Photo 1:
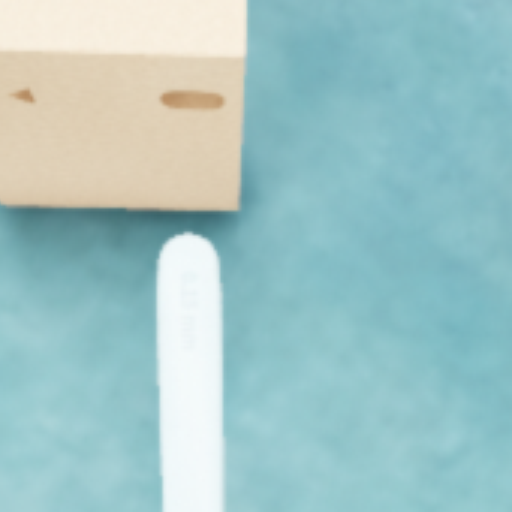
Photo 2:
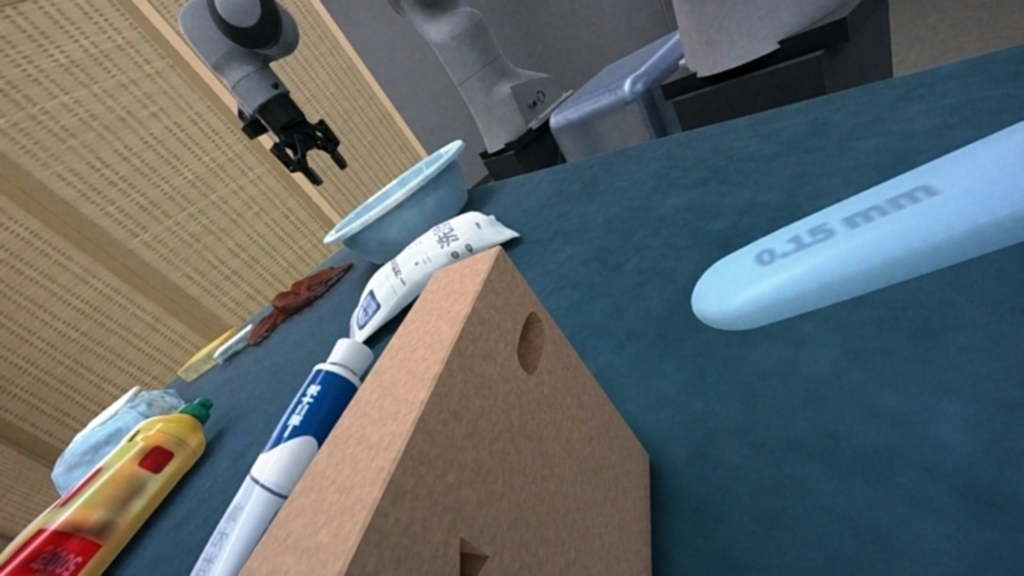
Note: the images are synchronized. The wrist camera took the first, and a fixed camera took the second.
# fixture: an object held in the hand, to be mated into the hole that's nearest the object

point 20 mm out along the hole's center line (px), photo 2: (618, 322)
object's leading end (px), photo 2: (692, 308)
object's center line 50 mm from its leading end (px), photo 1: (187, 432)
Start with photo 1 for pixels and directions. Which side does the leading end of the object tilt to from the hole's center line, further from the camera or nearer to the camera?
further
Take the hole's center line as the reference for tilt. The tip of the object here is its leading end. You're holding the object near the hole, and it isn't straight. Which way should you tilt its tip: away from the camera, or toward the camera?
toward
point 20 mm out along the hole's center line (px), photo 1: (191, 180)
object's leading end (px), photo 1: (188, 235)
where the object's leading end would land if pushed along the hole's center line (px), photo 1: (191, 101)
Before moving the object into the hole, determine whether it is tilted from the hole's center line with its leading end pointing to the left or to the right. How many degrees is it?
left, 1°
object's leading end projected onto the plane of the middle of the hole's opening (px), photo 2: (532, 344)
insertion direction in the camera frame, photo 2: [-0.81, 0.27, 0.52]
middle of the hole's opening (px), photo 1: (192, 100)
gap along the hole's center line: 33 mm
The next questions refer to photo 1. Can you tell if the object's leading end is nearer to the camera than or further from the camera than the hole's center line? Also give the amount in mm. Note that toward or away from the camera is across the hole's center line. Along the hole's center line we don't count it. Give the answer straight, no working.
0 mm
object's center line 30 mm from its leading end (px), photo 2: (927, 222)
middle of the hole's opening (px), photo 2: (532, 341)
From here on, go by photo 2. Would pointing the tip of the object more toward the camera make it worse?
No
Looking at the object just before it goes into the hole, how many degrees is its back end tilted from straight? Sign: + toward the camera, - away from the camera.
+6°
